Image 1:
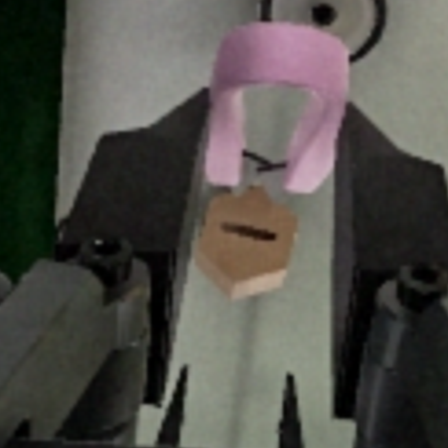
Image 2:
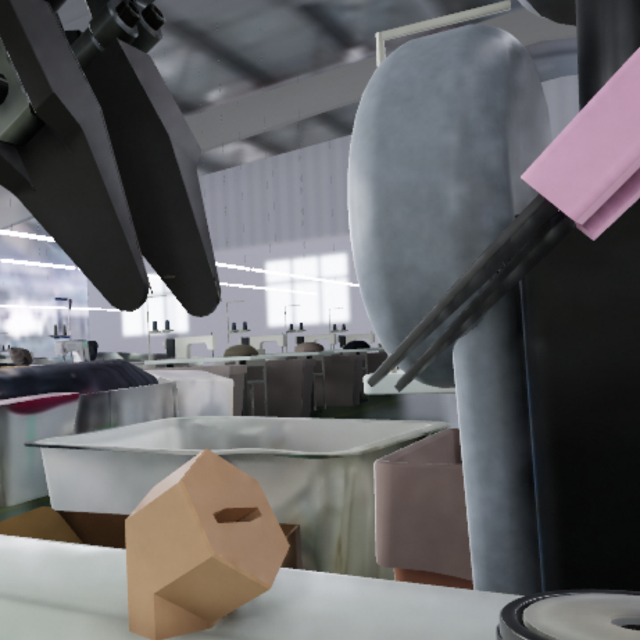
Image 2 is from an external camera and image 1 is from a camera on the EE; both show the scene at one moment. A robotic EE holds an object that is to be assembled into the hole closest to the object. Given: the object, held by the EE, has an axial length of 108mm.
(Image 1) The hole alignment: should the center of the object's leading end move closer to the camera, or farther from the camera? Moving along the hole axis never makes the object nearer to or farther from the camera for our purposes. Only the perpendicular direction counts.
farther
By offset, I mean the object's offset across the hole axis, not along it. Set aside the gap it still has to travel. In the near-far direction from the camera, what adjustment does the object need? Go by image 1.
Move it farther from the camera.
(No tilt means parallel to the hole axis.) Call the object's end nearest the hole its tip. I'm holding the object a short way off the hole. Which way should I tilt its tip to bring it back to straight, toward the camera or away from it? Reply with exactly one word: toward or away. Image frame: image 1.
toward
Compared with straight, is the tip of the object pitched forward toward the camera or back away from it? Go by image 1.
The tip is pitched back away from the camera.
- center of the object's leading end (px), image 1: (256, 198)
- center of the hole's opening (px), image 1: (249, 232)
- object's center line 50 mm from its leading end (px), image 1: (268, 147)
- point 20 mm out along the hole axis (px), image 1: (255, 203)
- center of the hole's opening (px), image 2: (238, 514)
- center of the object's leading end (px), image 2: (383, 387)
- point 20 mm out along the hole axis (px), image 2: (327, 456)
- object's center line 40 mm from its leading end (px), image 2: (590, 178)
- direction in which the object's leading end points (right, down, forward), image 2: [-0.58, 0.70, 0.42]
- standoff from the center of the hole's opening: 33.7 mm
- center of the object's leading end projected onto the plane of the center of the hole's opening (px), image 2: (227, 493)
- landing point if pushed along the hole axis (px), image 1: (245, 247)
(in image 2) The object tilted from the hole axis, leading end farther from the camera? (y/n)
no
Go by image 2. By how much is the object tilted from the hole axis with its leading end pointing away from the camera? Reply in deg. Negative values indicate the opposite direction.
-2.8
